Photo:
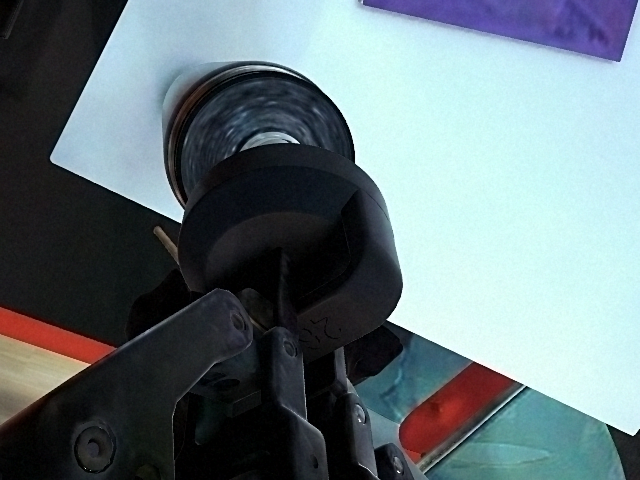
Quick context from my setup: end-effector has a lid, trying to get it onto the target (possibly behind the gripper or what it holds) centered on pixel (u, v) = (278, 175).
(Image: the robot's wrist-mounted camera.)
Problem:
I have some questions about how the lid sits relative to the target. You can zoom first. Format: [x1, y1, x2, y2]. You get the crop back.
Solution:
[150, 80, 490, 420]
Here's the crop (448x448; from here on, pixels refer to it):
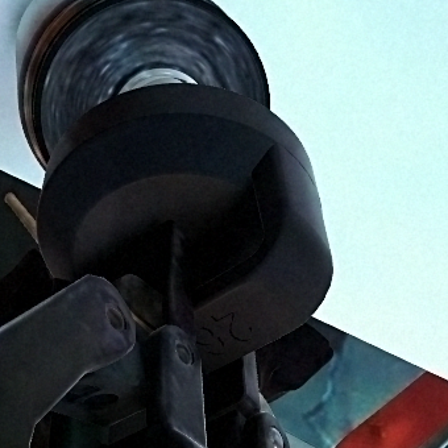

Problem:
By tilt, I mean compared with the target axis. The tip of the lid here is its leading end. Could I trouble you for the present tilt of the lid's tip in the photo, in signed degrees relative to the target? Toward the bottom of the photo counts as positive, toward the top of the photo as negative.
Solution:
-20.2°

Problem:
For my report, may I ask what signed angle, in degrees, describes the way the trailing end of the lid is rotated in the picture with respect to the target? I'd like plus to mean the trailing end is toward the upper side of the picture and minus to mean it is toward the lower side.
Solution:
-20.2°

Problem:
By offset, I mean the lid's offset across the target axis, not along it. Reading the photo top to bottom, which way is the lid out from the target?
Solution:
Toward the bottom

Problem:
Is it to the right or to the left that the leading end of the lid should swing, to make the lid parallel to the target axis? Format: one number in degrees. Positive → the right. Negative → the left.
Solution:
-12.0
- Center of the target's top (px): (169, 126)
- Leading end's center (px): (181, 202)
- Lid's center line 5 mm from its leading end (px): (181, 213)
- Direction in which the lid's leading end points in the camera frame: [-0.05, -0.62, 0.78]
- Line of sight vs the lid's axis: 37.9°
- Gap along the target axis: 18.2 mm
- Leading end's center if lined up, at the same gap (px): (183, 138)
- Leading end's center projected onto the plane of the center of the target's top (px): (167, 185)
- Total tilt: 23.8°
